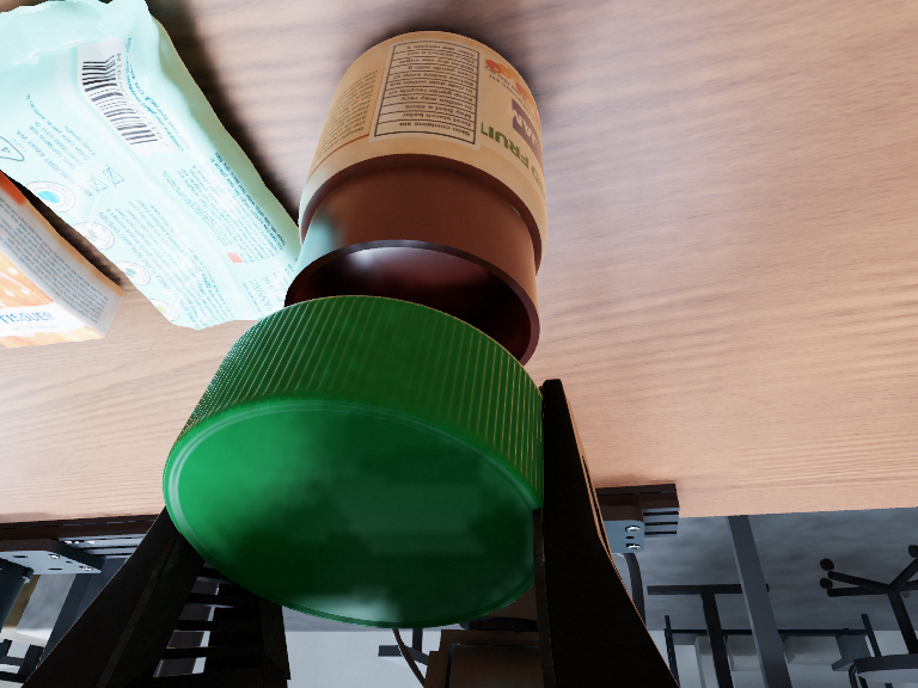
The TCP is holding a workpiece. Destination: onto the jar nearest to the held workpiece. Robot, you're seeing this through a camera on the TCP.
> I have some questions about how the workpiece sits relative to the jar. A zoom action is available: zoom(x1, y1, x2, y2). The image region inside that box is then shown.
zoom(40, 118, 610, 688)
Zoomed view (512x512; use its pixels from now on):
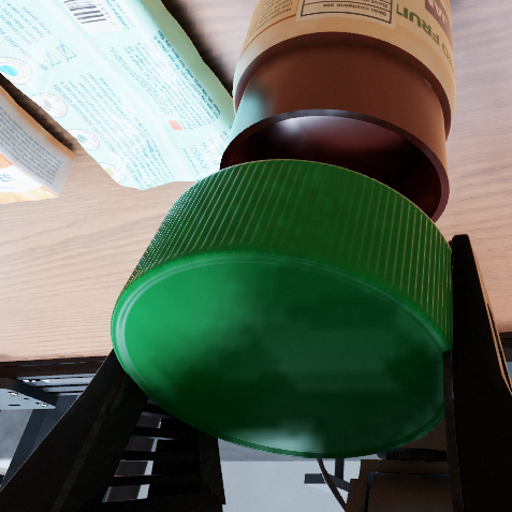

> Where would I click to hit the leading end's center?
(309, 282)

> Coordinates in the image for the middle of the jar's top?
(335, 193)

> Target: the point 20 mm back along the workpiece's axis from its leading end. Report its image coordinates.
(289, 357)

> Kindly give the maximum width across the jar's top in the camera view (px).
230 px

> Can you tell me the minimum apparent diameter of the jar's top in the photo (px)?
141 px

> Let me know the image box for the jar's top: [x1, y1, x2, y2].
[219, 109, 447, 252]

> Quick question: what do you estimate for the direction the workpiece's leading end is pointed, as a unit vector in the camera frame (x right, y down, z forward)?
[0.09, -0.62, 0.78]

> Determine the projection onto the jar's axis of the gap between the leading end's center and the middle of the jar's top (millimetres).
25.8 mm

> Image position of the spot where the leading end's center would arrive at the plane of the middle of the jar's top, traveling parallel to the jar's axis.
(321, 192)

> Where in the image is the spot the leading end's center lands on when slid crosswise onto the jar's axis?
(324, 283)

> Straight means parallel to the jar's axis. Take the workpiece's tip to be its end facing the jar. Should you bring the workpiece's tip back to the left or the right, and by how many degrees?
The left, 5°

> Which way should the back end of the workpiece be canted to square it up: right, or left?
It should be canted right.

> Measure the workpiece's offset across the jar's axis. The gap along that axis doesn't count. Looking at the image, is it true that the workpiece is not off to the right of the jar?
Yes

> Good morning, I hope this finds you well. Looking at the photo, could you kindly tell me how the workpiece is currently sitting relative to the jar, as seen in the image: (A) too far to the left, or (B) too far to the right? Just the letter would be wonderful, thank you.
A

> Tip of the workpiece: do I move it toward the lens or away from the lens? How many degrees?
Toward the lens, 14°
